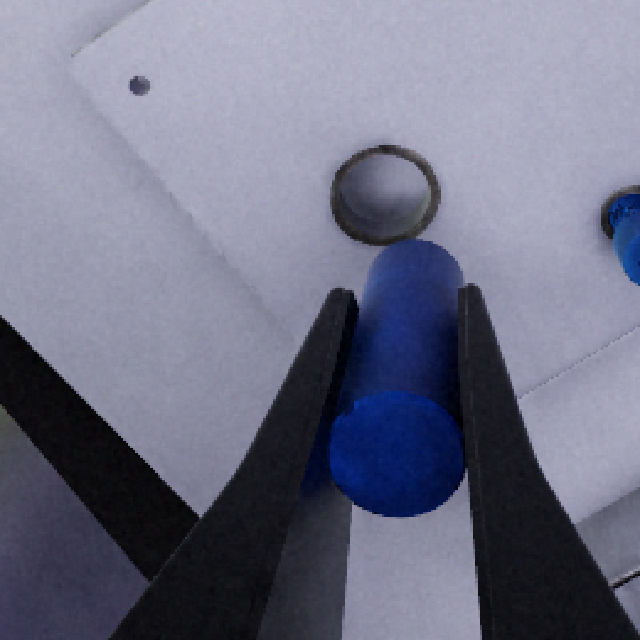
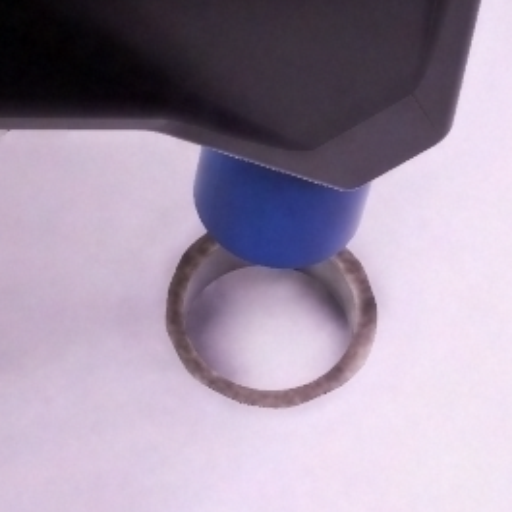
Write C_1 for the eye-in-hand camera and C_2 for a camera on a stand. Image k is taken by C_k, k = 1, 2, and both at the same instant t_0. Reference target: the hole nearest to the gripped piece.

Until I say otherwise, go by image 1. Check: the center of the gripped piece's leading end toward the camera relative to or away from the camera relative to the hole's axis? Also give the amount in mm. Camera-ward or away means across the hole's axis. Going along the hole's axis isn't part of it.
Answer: 1.3 mm away
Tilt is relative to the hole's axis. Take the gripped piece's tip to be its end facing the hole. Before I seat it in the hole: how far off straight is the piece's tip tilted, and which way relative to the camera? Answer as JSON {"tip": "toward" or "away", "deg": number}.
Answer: {"tip": "away", "deg": 6}
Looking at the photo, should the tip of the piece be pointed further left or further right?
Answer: It should be pointed further left.
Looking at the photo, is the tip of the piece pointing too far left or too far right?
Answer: It's pointing too far right.
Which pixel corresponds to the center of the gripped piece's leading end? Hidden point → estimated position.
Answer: (415, 284)
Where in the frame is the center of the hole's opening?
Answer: (385, 197)
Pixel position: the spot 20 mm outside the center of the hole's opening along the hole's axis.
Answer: (388, 243)
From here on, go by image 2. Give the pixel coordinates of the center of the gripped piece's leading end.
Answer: (278, 198)
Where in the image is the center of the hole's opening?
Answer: (270, 310)
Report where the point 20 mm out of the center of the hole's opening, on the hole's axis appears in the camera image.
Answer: (278, 224)
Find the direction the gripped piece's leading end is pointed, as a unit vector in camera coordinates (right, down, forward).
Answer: [-0.19, 0.52, 0.83]
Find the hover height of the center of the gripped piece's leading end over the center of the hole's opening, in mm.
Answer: 33.2
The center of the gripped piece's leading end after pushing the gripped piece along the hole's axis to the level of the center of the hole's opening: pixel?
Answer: (264, 345)
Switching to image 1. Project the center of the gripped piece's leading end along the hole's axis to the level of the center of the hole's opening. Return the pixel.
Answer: (404, 201)
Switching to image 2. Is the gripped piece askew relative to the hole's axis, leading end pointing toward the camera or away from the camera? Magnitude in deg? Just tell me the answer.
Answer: 7 deg toward
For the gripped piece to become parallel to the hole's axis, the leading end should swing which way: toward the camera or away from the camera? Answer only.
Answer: away
